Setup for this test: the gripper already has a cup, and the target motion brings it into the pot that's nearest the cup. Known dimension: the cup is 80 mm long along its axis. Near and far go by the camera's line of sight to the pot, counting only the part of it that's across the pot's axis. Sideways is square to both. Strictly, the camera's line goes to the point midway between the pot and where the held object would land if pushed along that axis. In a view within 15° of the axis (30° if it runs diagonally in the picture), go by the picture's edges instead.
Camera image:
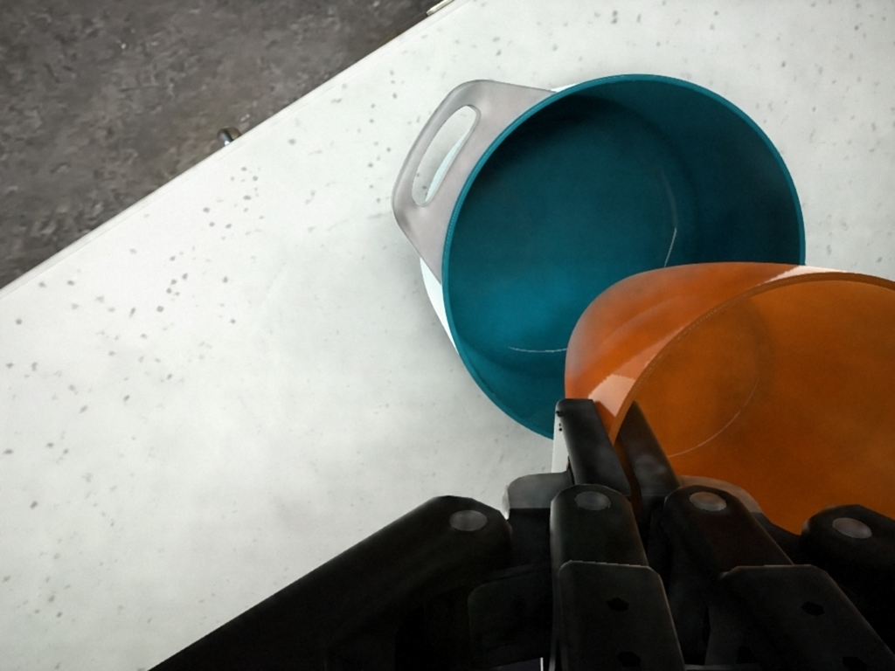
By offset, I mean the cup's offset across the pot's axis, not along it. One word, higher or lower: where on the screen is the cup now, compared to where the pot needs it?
lower
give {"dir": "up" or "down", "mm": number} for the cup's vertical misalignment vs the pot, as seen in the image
{"dir": "down", "mm": 18.0}
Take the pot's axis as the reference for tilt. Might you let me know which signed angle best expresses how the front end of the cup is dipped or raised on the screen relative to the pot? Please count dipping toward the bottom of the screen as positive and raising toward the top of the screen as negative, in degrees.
-2°
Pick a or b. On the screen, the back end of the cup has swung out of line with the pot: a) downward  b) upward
a
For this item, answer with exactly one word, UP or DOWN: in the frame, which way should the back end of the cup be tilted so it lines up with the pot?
UP
